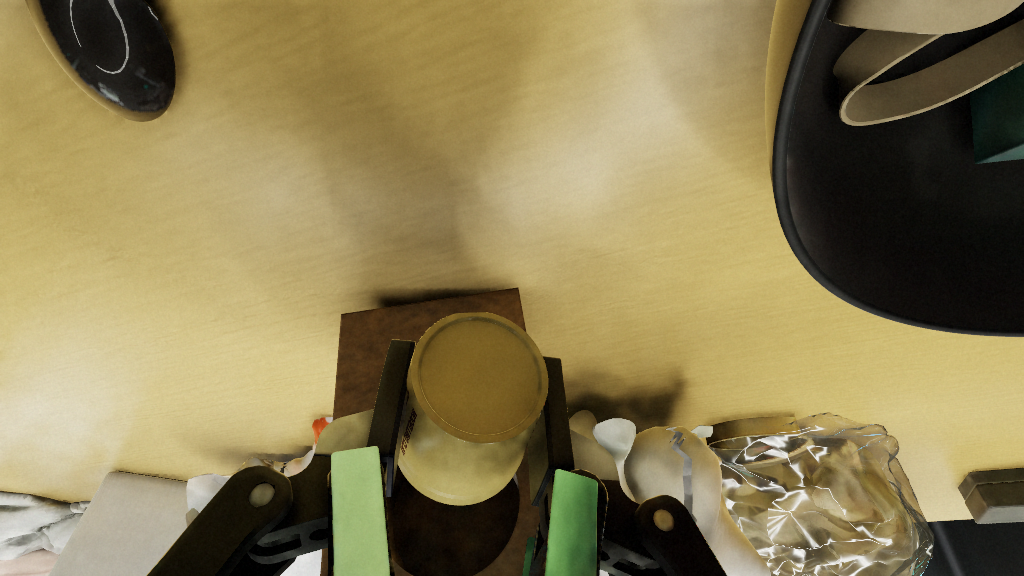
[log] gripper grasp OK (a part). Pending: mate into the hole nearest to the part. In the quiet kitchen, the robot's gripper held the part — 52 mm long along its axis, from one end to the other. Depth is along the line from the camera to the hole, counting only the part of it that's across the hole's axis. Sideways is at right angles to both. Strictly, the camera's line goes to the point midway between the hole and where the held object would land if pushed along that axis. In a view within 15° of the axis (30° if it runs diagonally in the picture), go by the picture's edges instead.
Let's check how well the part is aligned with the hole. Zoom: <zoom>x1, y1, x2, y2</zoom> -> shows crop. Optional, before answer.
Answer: <zoom>270, 226, 620, 576</zoom>
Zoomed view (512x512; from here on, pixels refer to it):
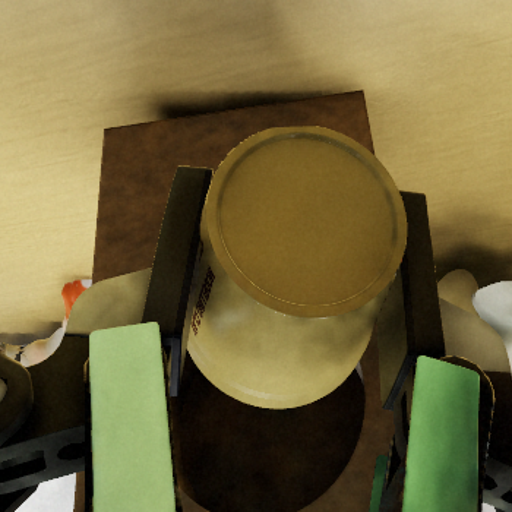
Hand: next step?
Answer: Swing the part's tail end 12.1° left and 9.4° to the far side, pivoting on its leading end. Move the part 13.2 mm left and 11.4 mm to the near side. Then push it straight in.
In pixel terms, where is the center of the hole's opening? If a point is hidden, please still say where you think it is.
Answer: [259, 396]
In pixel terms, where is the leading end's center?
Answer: [276, 303]
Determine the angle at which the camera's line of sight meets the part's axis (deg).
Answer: 19.6
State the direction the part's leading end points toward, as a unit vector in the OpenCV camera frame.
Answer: [-0.20, 0.56, 0.81]
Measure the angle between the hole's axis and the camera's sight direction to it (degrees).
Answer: 18.1
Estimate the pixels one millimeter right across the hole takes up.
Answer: 4.3
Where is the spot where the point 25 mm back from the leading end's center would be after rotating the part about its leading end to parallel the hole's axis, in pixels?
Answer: [258, 258]
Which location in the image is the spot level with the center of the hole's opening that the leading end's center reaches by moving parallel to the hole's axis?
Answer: [286, 328]
